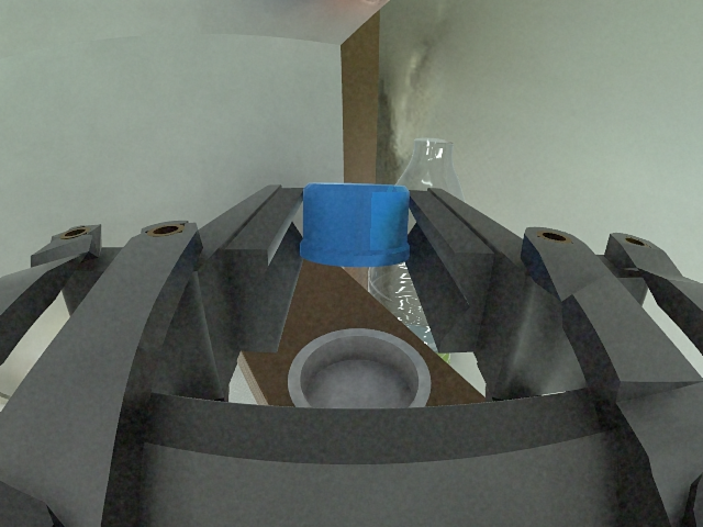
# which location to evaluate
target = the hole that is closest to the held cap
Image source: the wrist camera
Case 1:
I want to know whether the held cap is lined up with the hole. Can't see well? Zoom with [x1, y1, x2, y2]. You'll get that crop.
[230, 137, 620, 527]
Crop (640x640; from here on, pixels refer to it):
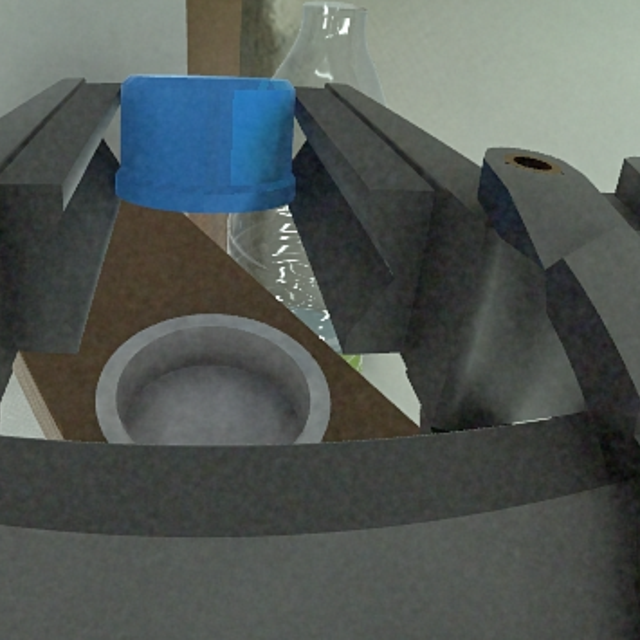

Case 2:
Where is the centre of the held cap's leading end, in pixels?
(205, 191)

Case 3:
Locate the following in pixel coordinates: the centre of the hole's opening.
(213, 392)

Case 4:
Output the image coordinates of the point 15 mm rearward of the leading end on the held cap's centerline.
(207, 109)

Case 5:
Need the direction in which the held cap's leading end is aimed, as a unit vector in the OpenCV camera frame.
[-0.03, 0.97, 0.24]

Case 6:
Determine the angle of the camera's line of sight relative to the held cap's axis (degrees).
78

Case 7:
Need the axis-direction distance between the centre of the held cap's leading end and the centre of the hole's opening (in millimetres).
32.9

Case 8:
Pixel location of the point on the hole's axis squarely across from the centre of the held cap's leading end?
(219, 256)

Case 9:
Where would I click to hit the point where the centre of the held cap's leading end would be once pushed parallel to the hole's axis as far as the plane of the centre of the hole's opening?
(202, 322)

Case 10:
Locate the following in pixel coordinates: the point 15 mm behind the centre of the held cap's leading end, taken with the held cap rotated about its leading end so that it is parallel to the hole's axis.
(206, 115)

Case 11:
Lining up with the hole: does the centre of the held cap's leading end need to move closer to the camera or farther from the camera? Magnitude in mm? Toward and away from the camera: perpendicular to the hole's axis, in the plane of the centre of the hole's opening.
19.7 mm closer

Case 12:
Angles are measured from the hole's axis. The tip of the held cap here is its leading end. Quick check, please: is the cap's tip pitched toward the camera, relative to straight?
Yes

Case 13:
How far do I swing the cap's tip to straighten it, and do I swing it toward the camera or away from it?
18°, away from the camera
